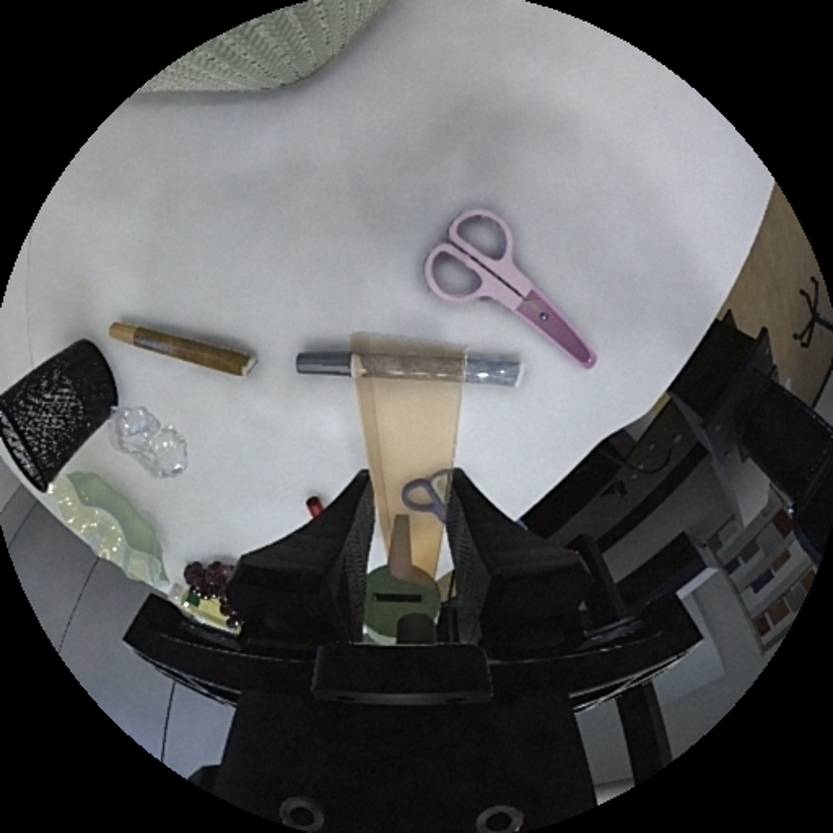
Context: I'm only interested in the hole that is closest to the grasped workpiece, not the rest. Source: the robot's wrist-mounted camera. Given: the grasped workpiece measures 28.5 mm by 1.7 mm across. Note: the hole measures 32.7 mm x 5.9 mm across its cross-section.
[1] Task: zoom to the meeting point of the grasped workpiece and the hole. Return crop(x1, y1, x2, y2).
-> crop(280, 420, 480, 620)
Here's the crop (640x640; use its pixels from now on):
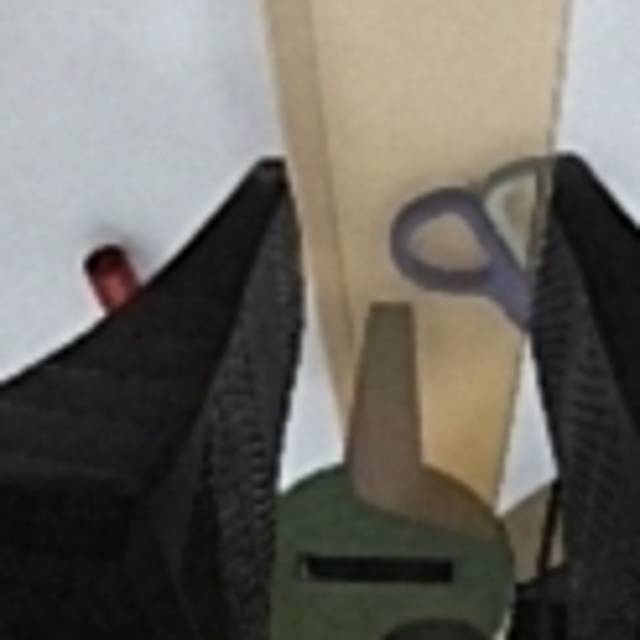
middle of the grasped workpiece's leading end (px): (423, 517)
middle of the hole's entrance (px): (377, 570)
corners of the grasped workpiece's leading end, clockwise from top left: (358, 492), (493, 533), (490, 541), (355, 499)
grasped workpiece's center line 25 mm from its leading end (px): (421, 475)
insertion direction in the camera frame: [-0.01, 0.84, 0.54]
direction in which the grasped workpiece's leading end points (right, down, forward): [0.00, 0.76, 0.64]
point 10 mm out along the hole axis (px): (375, 553)
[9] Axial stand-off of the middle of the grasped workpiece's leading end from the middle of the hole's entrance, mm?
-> Unclear from this far: roughly 4 to 26 mm. A closer look would settle it.
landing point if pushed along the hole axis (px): (423, 554)
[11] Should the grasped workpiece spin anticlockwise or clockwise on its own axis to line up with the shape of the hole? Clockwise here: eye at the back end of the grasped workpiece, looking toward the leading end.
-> anticlockwise
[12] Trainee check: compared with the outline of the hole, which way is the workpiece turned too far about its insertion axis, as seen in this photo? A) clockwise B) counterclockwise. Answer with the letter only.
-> A
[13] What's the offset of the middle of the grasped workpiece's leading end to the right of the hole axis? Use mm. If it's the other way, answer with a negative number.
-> +10.2
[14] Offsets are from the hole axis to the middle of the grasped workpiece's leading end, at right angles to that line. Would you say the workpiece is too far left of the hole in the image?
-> No
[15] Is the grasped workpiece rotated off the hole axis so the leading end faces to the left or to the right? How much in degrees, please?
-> 1° right
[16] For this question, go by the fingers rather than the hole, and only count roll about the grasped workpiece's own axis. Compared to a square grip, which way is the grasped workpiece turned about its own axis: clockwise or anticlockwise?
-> clockwise
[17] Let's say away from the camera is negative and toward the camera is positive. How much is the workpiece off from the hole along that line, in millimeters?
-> -3.4 mm
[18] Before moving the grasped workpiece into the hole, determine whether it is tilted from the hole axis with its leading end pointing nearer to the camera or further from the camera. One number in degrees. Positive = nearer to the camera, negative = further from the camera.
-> -7
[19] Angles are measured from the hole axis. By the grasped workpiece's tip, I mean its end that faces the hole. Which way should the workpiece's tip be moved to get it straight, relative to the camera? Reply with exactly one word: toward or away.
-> toward
